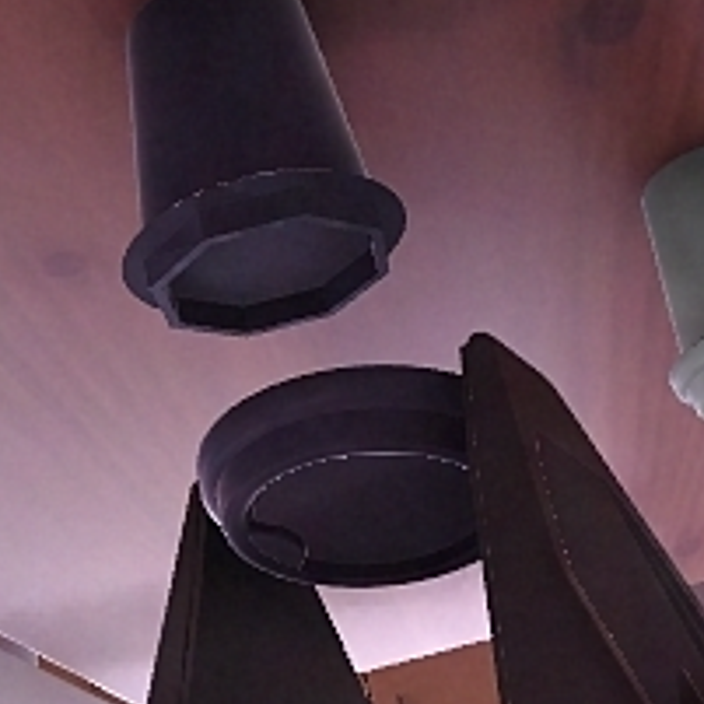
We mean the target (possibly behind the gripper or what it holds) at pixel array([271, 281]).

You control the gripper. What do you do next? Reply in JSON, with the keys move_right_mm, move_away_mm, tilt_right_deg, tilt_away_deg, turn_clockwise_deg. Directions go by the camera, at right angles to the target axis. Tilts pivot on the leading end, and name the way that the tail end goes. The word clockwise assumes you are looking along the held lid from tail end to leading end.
{"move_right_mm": -5.9, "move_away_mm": 12.6, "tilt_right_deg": 9, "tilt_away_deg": 12, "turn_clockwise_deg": 0}
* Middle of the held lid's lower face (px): (368, 460)
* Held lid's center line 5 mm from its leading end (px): (371, 502)
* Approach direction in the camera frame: [-0.21, -0.87, 0.45]
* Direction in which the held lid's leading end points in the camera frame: [-0.04, -0.78, 0.62]
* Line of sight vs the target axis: 63°
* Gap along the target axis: 30 mm
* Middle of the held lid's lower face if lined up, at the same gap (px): (324, 509)
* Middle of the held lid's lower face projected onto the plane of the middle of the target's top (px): (309, 221)
